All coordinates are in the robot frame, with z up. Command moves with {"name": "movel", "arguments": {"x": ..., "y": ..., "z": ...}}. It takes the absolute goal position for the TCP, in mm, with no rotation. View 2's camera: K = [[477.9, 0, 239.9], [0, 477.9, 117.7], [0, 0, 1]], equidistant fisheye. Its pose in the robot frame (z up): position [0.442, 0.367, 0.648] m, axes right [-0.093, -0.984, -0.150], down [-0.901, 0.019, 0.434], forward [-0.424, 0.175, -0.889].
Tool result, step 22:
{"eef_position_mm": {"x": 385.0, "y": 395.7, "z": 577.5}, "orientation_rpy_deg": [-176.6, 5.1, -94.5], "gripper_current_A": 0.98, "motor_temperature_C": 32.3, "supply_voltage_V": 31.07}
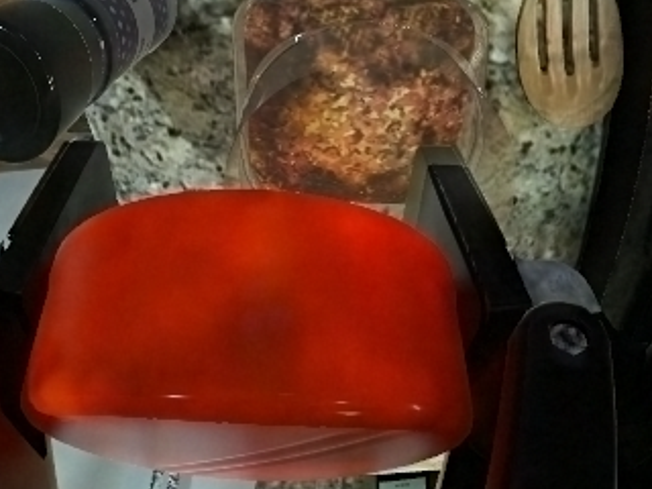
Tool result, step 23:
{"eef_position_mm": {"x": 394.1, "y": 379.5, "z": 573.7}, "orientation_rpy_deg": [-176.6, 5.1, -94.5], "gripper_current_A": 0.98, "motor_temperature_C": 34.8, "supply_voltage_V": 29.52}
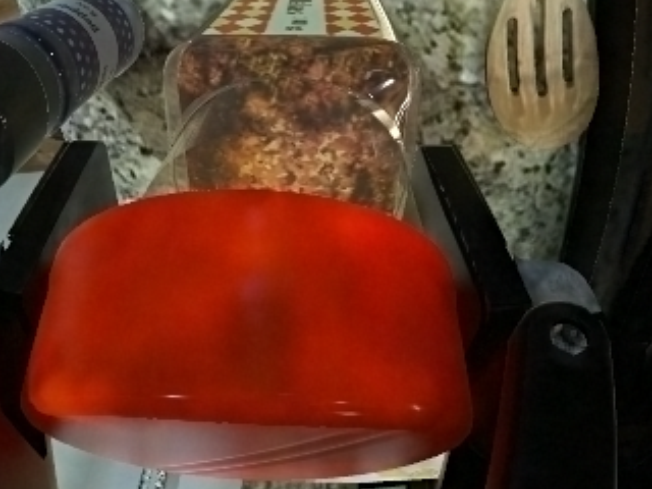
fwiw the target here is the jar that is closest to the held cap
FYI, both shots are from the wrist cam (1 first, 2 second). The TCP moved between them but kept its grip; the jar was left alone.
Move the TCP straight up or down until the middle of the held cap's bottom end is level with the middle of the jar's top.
{"name": "movel", "arguments": {"x": 394.1, "y": 379.5, "z": 558.8}}
